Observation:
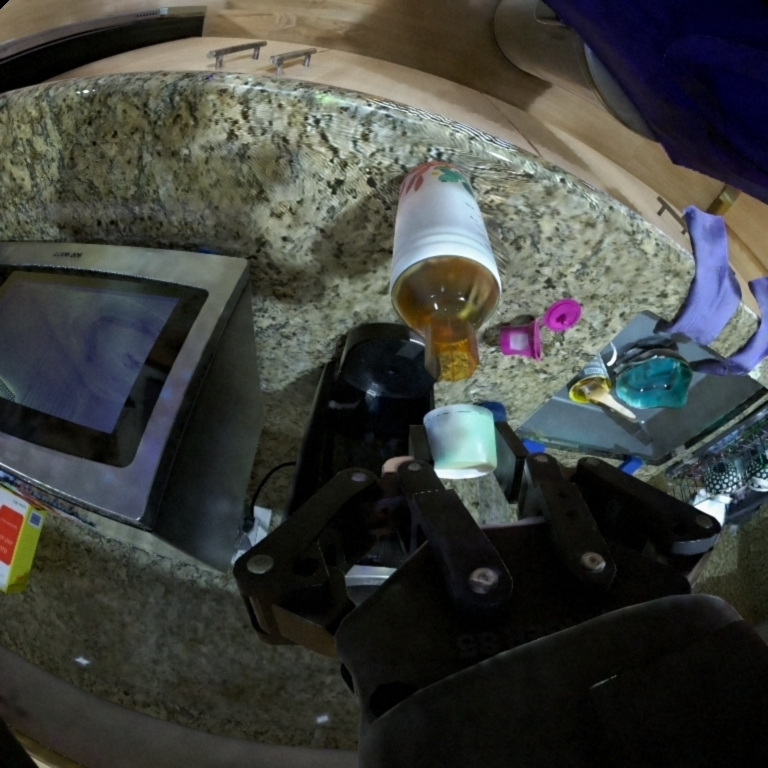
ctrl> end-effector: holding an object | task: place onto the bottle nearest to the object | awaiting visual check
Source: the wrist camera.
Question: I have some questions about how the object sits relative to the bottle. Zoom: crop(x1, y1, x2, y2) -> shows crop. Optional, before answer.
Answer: crop(340, 300, 520, 480)
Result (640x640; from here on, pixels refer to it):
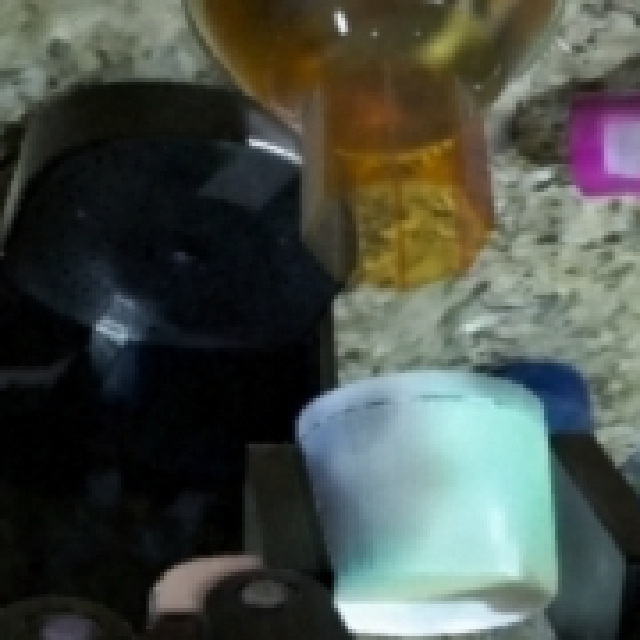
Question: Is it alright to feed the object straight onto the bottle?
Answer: No. Tilt the object's back end 7.8° to the near side, pivoting on its leading end. Move the object 2 mm left and 4 mm to the near side. Then guide it straight on.
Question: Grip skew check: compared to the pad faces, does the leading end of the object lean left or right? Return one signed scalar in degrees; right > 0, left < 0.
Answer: 2.7
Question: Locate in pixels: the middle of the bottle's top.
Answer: (398, 234)
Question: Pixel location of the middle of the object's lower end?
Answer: (420, 421)
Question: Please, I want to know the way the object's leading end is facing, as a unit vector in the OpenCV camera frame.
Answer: [0.04, -0.88, 0.47]
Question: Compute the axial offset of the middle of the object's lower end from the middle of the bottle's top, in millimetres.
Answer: 28
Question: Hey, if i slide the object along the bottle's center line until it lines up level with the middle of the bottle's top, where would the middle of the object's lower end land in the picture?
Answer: (410, 251)
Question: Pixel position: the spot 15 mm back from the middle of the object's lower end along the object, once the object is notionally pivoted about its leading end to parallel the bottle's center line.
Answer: (424, 526)
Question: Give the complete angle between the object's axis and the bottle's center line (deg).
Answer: 7.8
